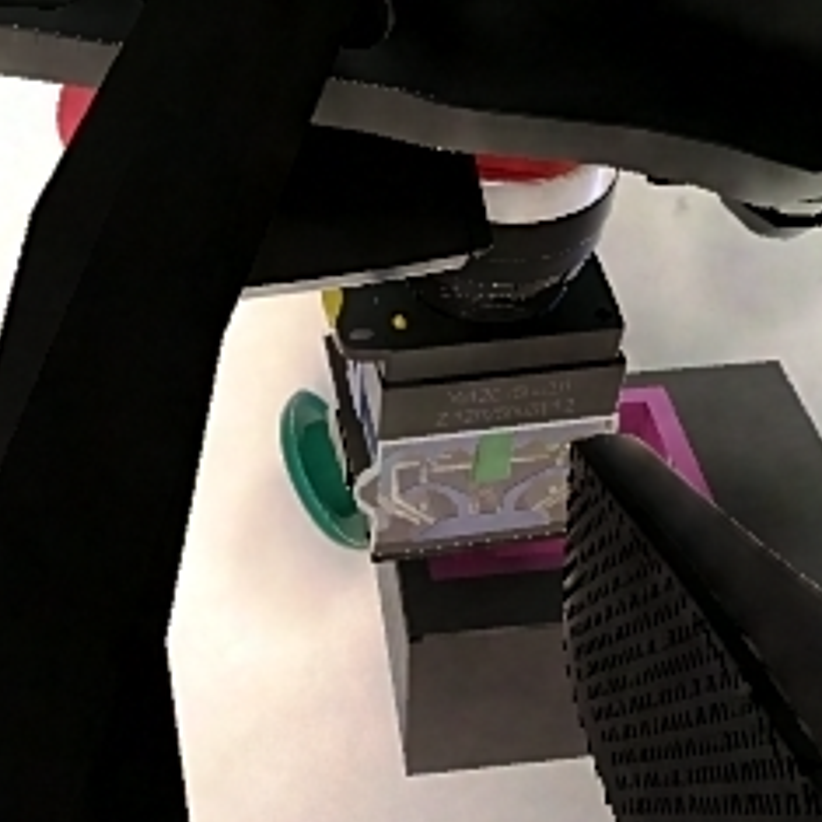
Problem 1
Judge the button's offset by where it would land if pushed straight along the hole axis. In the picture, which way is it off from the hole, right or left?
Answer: left
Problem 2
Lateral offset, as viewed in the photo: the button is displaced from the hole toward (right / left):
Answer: Left
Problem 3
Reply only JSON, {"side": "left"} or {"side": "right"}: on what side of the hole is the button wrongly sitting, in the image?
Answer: {"side": "left"}
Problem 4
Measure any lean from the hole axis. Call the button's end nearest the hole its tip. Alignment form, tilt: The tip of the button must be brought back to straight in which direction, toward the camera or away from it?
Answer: The tip must be brought back 4° toward the camera.
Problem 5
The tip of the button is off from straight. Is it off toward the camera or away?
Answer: away
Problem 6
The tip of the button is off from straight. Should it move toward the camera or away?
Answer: toward
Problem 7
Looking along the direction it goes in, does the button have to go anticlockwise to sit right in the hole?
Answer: No
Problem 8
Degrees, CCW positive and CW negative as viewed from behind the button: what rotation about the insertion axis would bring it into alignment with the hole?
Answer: -4°
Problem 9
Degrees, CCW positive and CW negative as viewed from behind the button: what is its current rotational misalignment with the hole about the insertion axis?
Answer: 4°
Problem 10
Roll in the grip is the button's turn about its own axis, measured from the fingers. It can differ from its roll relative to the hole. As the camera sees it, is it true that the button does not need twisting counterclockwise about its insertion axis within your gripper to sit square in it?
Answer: No
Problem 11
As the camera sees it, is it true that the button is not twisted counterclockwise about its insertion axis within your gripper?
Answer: Yes
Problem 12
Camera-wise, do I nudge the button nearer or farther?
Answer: farther
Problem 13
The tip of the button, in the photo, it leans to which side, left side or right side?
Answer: left
